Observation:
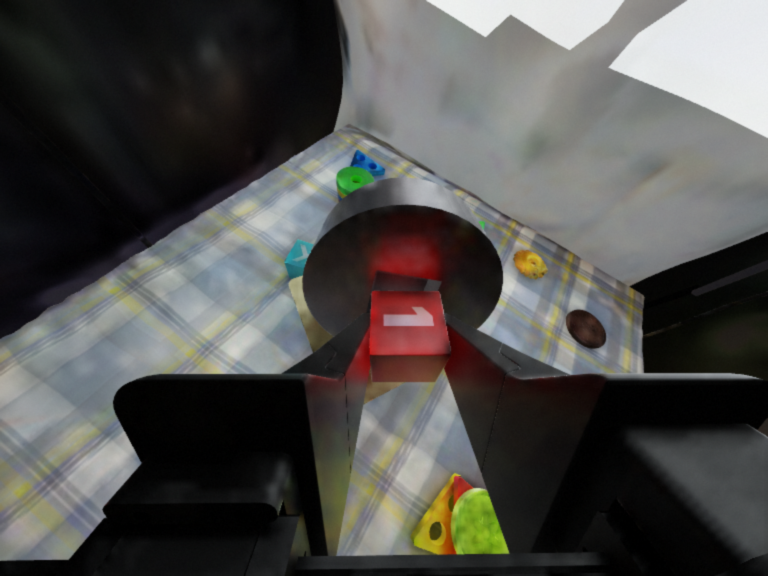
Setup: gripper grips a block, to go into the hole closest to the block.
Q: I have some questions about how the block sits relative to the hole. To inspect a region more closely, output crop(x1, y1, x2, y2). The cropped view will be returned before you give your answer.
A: crop(300, 240, 490, 430)
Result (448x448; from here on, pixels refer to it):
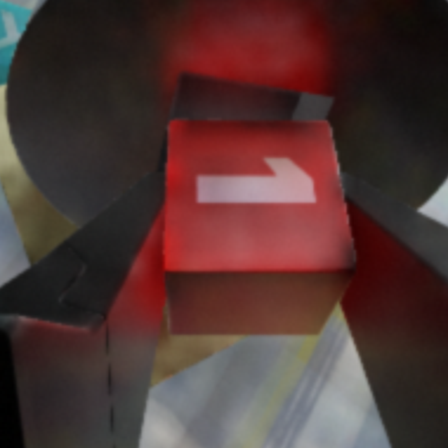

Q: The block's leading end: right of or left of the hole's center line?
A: right

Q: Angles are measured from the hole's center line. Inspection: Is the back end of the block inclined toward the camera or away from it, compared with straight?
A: The back end is inclined 11° away from the camera.

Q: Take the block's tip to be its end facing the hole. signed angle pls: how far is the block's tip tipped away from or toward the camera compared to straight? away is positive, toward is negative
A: -11°

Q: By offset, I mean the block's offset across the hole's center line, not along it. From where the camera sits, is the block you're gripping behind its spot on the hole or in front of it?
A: Behind

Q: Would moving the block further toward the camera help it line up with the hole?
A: Yes

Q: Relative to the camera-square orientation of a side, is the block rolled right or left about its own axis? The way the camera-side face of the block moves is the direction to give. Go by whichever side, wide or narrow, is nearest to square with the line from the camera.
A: right

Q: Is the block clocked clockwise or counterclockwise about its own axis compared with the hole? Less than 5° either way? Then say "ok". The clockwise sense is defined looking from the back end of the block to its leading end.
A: counterclockwise

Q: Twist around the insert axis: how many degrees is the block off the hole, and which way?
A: 11°, counterclockwise

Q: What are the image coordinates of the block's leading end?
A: (243, 164)

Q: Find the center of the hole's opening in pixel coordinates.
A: (238, 143)

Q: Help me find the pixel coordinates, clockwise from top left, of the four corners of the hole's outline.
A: (179, 70), (335, 97), (286, 202), (153, 182)

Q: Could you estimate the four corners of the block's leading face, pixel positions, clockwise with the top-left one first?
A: (168, 117), (330, 118), (303, 202), (171, 202)

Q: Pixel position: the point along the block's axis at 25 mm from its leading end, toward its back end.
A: (251, 283)

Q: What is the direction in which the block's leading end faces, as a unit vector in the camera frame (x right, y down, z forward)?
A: [-0.01, -0.78, 0.63]

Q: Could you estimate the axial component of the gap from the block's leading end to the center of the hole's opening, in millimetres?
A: 3.5 mm

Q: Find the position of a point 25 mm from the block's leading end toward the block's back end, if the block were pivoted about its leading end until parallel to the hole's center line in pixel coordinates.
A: (249, 270)

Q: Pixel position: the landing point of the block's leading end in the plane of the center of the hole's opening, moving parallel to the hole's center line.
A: (242, 152)

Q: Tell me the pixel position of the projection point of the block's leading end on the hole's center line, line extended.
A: (238, 155)
